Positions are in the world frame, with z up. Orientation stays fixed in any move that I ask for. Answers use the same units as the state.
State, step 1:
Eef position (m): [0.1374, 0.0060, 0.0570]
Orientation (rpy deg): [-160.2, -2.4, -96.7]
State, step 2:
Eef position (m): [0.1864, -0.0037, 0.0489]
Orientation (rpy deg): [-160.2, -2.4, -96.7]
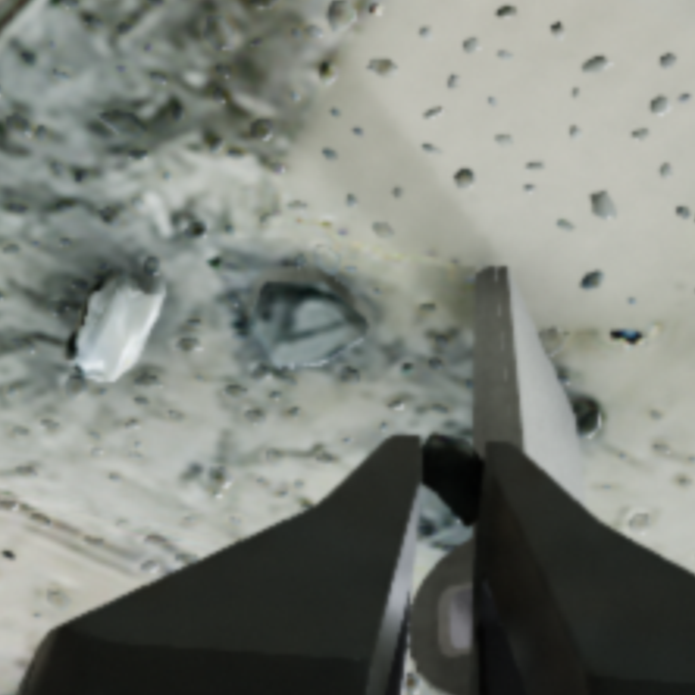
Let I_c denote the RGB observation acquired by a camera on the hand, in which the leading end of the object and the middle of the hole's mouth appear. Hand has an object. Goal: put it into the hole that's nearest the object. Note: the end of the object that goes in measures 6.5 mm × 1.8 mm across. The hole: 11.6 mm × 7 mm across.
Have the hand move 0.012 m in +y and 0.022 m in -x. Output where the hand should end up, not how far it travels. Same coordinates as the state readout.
[0.1644, 0.0083, 0.0489]
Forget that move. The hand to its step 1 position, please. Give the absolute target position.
[0.1374, 0.0060, 0.0570]
